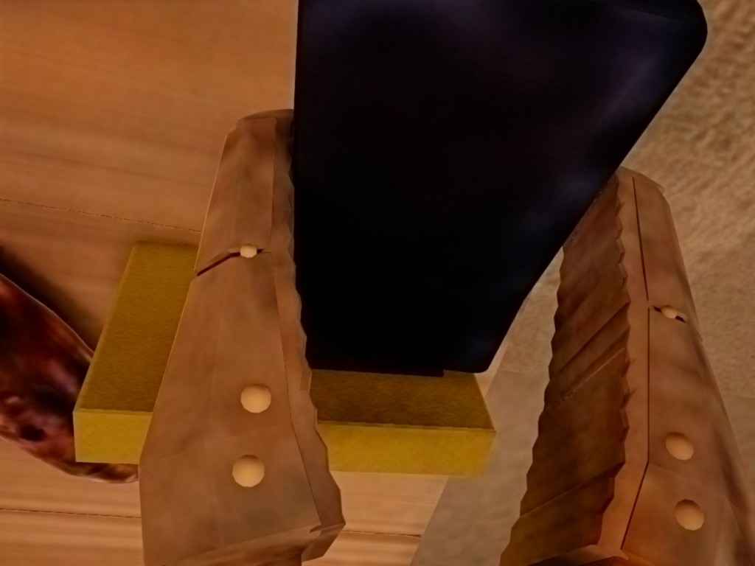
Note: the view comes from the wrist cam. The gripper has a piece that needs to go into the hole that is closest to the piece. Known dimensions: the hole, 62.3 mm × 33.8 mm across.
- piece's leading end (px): (390, 321)
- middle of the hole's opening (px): (328, 332)
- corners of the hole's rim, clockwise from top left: (230, 294), (414, 309), (433, 372), (223, 358)
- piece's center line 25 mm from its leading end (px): (405, 277)
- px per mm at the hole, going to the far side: 1.9
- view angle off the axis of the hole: 54°
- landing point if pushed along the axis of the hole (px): (384, 349)
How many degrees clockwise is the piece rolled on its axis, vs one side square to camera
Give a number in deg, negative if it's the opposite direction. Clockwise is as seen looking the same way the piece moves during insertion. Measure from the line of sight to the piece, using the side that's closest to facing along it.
-12
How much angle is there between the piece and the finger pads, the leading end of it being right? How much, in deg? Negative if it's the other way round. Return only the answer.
-1
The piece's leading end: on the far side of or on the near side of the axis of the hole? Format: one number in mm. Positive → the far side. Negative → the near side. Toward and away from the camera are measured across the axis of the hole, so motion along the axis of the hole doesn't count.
-3
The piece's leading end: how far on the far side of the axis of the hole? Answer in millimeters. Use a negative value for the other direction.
-3
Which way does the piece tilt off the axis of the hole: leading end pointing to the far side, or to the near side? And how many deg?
27° to the far side
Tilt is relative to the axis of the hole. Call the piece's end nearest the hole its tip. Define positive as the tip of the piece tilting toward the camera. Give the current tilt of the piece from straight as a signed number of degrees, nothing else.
-27
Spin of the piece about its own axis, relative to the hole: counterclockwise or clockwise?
clockwise
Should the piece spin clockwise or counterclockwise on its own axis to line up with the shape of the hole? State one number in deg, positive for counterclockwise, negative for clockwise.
7
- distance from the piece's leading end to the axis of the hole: 18 mm
